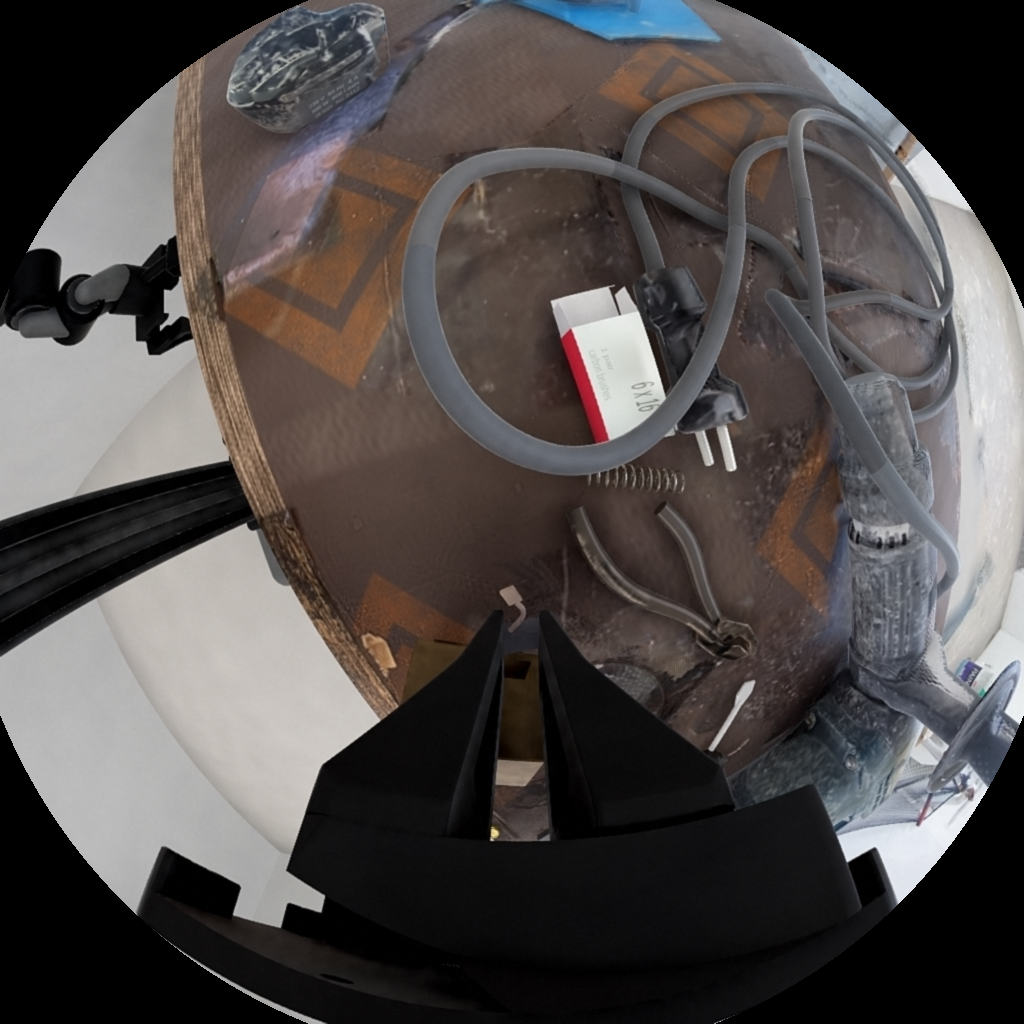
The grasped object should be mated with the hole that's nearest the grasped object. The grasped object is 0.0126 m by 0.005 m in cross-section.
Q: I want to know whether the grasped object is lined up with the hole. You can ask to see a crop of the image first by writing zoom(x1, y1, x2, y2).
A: zoom(430, 550, 580, 700)
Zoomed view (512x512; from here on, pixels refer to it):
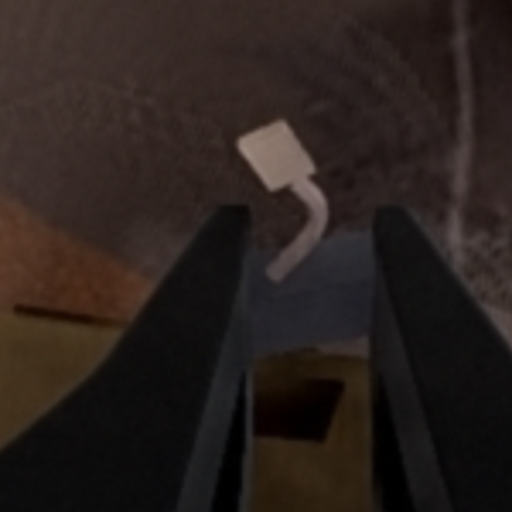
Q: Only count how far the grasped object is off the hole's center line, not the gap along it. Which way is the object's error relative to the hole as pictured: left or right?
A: Right
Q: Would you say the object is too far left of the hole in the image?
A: No
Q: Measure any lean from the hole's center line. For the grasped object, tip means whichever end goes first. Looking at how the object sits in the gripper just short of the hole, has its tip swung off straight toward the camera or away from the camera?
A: Its tip has swung 5° away from the camera.
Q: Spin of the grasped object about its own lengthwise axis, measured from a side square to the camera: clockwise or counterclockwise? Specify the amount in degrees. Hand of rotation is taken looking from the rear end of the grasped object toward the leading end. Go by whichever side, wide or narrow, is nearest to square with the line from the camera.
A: 10° counterclockwise
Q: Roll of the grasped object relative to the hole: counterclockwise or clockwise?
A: counterclockwise
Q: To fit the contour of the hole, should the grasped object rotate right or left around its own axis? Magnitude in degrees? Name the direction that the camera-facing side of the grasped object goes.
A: 14° left
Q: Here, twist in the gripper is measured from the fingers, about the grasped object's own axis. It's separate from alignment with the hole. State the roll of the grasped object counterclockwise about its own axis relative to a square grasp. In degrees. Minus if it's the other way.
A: 12
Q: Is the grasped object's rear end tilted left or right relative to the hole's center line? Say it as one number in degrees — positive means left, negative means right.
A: 9
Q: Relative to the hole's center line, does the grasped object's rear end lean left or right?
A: left
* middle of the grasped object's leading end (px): (311, 325)
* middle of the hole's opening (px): (270, 405)
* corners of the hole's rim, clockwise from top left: (197, 365), (345, 381), (344, 444), (191, 428)
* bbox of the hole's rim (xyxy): [191, 365, 345, 444]
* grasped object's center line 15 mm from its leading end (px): (306, 233)
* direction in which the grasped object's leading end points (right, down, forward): [0.04, 0.78, 0.63]
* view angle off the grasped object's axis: 31°
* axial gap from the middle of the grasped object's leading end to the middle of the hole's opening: 15.2 mm
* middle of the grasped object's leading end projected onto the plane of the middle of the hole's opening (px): (287, 407)
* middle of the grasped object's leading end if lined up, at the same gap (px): (291, 322)
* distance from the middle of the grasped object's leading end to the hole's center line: 1.8 mm
